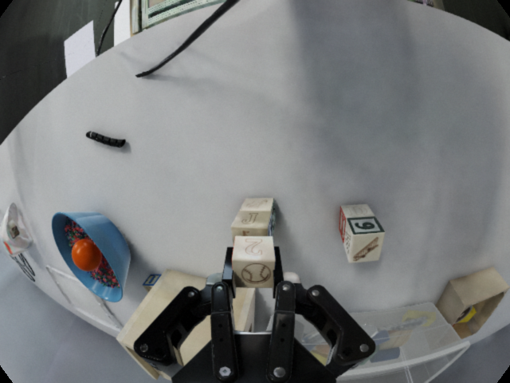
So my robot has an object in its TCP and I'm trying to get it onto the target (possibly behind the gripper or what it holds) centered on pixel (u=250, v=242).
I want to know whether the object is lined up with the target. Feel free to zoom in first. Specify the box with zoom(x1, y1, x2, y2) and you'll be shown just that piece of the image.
zoom(190, 210, 290, 310)
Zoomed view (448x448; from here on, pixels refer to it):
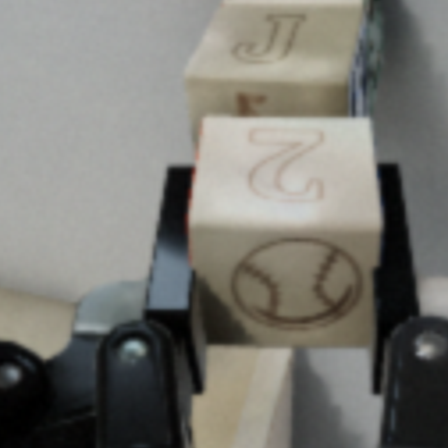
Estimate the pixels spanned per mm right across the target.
5.3
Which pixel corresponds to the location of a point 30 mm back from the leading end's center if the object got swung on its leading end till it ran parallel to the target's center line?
(253,288)
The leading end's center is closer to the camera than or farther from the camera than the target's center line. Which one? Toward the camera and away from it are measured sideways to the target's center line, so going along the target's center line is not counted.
farther
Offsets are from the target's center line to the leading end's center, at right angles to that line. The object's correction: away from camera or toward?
Toward the camera.
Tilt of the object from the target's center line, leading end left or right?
left
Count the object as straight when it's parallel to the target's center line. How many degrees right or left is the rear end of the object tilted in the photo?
10° right.
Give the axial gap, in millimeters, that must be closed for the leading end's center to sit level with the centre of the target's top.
4.7 mm
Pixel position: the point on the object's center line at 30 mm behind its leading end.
(284,291)
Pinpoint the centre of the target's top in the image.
(269,143)
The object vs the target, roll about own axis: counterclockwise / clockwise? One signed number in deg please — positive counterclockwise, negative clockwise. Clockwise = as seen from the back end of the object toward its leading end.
-5
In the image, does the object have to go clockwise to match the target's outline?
No.
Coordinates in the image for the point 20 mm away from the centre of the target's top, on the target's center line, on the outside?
(247,209)
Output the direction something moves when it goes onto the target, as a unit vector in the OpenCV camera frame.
[0.17, -0.37, 0.91]
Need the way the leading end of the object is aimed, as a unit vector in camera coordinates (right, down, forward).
[0.00, -0.38, 0.93]
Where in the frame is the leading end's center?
(286,179)
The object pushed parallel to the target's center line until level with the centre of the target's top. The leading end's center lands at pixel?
(290,164)
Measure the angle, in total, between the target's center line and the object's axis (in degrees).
10°
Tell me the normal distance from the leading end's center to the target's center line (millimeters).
6.0 mm
